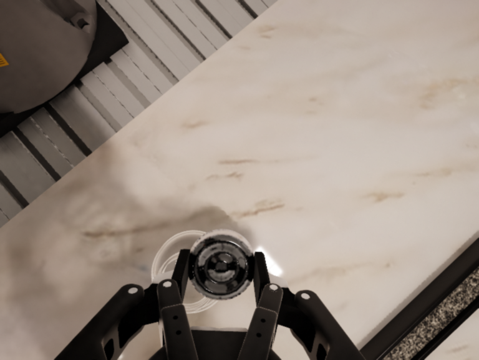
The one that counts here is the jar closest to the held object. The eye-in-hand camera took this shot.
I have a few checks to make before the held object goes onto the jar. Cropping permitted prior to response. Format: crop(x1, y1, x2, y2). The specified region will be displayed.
crop(110, 120, 320, 330)
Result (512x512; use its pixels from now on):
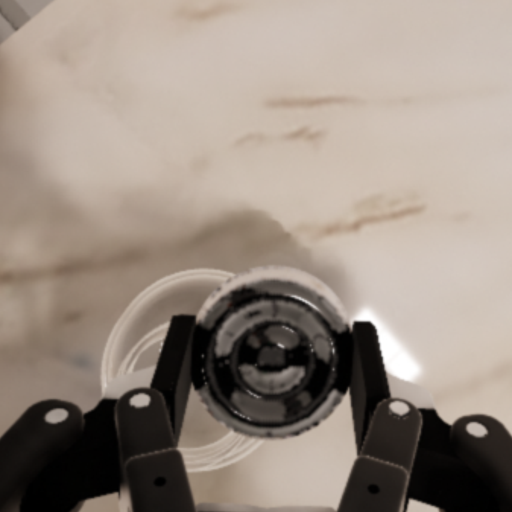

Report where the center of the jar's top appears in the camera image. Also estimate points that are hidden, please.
[184, 399]

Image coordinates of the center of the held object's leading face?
[272, 344]

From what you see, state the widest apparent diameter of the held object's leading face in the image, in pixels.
162 px

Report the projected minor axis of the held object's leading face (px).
157 px

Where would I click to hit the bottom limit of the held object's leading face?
[272, 423]

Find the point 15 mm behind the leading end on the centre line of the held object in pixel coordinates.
[272, 362]

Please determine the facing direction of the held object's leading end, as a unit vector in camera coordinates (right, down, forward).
[-0.06, -0.05, 1.00]

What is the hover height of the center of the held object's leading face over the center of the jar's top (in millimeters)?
8.3 mm

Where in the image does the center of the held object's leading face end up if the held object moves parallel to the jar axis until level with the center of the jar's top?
[272, 339]

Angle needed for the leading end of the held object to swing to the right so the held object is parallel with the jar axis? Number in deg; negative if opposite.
0

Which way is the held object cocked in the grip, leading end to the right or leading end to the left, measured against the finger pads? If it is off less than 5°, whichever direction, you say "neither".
neither

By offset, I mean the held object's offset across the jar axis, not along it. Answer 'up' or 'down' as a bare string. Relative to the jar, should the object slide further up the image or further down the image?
down

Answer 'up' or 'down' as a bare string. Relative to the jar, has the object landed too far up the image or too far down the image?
up

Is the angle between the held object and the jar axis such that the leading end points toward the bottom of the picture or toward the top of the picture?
Up

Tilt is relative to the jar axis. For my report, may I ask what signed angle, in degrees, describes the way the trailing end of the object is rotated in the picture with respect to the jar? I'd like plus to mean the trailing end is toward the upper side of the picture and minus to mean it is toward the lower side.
-9°
